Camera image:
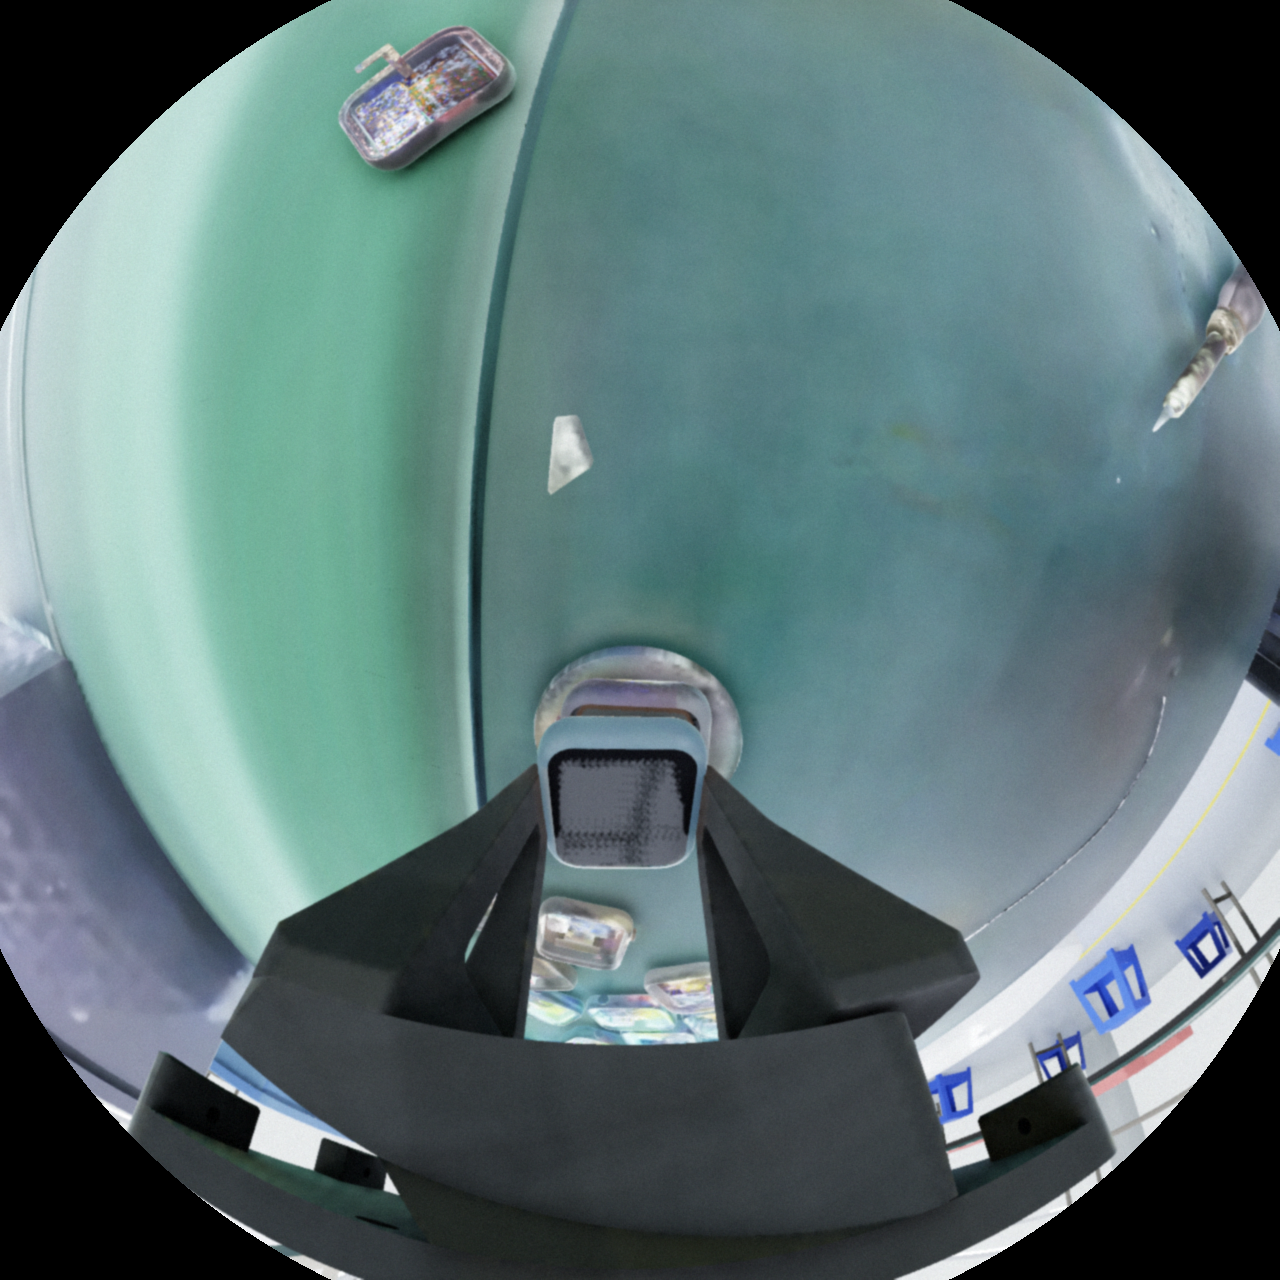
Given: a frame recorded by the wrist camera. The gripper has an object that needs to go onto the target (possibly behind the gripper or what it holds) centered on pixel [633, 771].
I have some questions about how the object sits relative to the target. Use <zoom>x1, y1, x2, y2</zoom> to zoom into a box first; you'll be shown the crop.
<zoom>510, 630, 820, 940</zoom>
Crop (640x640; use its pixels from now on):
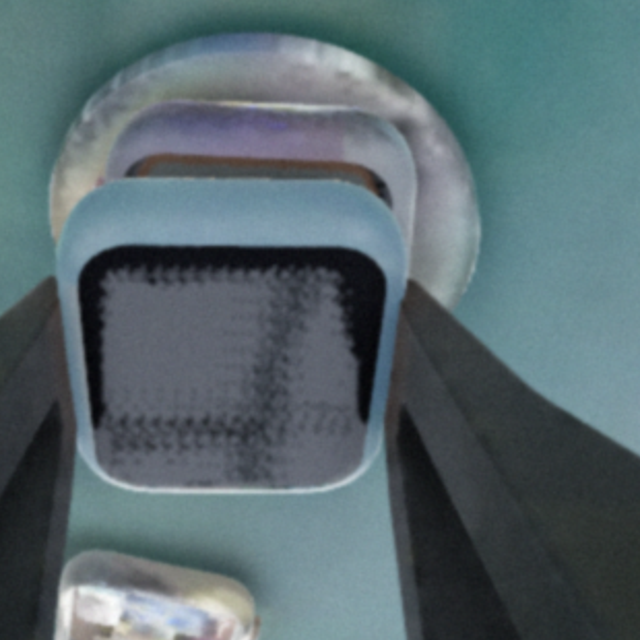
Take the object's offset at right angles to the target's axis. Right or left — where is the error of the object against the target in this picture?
Left
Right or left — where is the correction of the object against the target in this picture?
Right
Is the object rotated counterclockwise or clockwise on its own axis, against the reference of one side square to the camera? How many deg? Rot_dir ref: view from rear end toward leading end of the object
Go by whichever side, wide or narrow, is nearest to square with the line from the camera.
1 deg clockwise
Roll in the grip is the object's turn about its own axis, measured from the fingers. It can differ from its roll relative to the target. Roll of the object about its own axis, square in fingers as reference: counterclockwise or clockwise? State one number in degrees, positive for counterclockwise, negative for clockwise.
-1
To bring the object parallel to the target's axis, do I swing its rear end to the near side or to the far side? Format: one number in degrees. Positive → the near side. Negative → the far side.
-1
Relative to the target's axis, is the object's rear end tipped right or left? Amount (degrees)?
8 deg right
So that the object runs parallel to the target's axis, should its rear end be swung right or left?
left
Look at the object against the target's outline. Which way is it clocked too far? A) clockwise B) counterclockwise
A
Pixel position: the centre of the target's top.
[255, 291]
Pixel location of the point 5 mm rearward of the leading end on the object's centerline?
[230, 357]
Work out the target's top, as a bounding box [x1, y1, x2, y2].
[113, 150, 401, 407]
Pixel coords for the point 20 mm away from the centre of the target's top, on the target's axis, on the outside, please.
[235, 410]
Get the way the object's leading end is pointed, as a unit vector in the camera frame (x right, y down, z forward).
[-0.04, -0.42, 0.91]
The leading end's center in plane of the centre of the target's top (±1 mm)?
no
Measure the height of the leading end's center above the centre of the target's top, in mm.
7.0
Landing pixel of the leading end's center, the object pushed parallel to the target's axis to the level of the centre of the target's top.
[237, 289]
